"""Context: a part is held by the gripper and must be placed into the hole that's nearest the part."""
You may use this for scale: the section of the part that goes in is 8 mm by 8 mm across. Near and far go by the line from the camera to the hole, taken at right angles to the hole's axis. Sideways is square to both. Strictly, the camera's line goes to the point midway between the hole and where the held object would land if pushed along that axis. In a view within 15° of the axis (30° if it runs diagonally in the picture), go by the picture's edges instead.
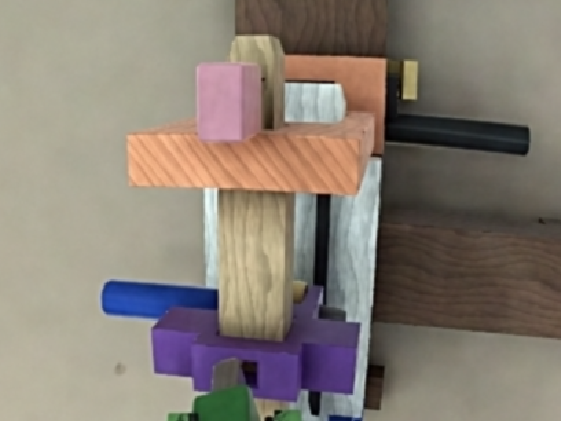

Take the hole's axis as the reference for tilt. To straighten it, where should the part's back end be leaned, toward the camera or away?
It should be leaned away from the camera.

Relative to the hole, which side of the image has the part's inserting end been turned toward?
Left

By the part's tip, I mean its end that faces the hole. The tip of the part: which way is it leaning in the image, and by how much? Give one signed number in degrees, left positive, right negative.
12.4°

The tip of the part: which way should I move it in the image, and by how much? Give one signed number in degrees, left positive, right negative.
-12.4°

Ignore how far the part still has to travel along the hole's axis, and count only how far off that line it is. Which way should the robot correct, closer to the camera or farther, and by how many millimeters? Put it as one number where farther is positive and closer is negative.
+5.5 mm

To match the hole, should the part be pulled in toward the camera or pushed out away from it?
Pushed out

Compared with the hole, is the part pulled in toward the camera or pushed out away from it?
Pulled in

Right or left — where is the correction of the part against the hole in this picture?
Right

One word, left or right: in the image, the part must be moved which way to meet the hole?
right

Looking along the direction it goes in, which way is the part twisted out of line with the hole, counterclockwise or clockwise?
It's twisted 16.0° counterclockwise out of line.

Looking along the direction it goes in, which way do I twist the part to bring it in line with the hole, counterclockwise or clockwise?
Twist it 16.0° clockwise.
